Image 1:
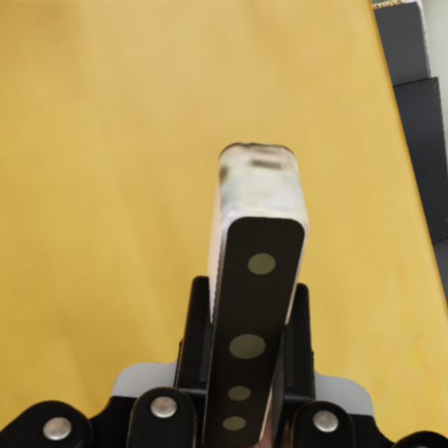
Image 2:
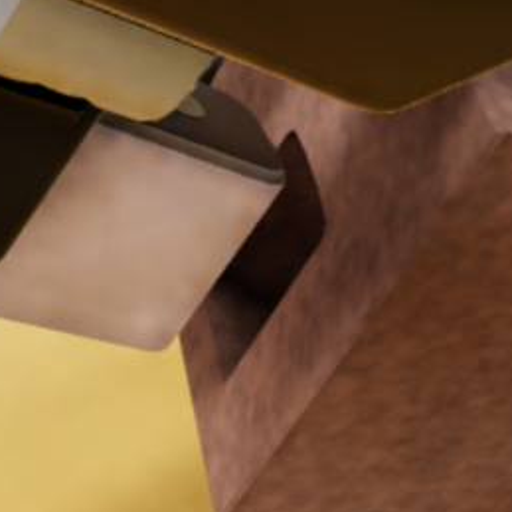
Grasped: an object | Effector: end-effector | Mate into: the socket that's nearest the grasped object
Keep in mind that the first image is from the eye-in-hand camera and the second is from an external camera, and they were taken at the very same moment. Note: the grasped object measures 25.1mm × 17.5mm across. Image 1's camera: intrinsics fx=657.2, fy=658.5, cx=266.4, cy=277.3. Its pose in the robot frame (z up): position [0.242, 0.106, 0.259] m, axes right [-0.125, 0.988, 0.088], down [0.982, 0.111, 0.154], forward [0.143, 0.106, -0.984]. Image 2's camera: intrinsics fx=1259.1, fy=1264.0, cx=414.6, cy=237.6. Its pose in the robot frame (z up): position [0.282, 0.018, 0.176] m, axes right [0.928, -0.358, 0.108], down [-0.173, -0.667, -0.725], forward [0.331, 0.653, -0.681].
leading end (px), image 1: (227, 412)
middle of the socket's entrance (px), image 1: (224, 422)
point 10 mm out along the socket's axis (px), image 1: (231, 398)
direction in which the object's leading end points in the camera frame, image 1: [-0.13, 0.73, 0.67]
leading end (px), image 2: (216, 227)
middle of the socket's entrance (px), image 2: (259, 253)
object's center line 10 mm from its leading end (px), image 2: (141, 203)
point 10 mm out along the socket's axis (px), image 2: (180, 234)
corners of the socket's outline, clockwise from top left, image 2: (294, 120), (331, 226), (223, 386), (198, 276)
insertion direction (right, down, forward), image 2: [0.81, 0.22, 0.54]
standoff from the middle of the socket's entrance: 0.67 cm
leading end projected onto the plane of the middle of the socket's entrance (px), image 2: (269, 240)
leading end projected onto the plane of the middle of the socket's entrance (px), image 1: (222, 428)
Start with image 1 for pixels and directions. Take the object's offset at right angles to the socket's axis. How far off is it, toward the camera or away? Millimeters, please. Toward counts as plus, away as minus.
+2.5 mm
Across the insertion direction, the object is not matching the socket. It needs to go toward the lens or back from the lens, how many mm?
Back from the lens, 2.5 mm.
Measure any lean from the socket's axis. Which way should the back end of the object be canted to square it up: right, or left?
It should be canted right.
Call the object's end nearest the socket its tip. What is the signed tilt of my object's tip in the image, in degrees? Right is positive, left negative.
4°
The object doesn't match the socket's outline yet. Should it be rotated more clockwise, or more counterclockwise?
It should be rotated more clockwise.
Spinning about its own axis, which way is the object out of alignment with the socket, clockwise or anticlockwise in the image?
It's out anticlockwise.
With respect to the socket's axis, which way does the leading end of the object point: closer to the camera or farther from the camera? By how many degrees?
9° farther
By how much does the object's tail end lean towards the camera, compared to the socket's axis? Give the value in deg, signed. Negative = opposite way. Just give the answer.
9
